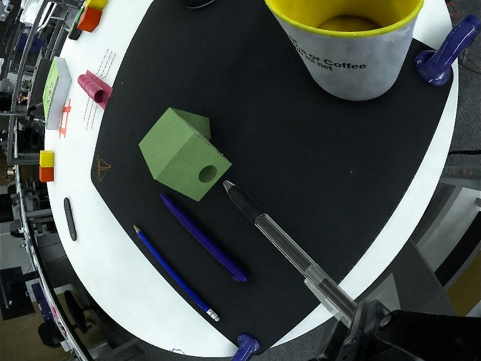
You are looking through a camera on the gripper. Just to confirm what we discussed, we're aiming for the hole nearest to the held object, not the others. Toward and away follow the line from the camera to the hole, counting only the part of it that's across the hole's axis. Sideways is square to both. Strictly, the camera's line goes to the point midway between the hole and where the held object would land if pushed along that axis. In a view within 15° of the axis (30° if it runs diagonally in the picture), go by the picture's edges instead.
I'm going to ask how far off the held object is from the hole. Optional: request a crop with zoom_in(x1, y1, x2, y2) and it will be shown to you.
zoom_in(160, 150, 260, 250)
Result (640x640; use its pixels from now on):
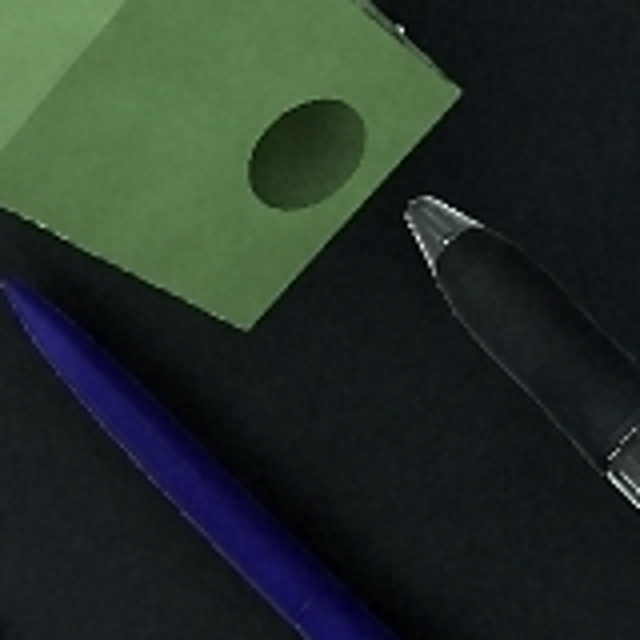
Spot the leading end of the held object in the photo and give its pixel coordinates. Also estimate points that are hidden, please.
[417, 206]
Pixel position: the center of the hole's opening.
[308, 155]
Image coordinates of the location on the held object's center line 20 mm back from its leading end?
[523, 317]
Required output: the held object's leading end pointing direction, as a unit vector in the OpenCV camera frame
[-0.60, -0.59, 0.55]
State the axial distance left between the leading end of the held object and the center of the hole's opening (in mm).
13.7
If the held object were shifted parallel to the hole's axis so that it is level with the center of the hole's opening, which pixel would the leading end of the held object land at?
[360, 142]
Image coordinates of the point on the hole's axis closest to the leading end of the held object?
[363, 222]
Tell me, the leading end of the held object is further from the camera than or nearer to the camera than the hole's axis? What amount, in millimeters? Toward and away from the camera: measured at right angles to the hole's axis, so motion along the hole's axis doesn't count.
4.1 mm further
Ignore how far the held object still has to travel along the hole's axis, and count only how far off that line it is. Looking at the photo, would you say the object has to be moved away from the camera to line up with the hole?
No
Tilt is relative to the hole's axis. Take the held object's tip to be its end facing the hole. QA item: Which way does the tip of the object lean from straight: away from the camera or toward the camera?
The tip leans 5° toward the camera.
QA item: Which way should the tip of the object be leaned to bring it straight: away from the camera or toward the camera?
The tip should be leaned 5° away from the camera.
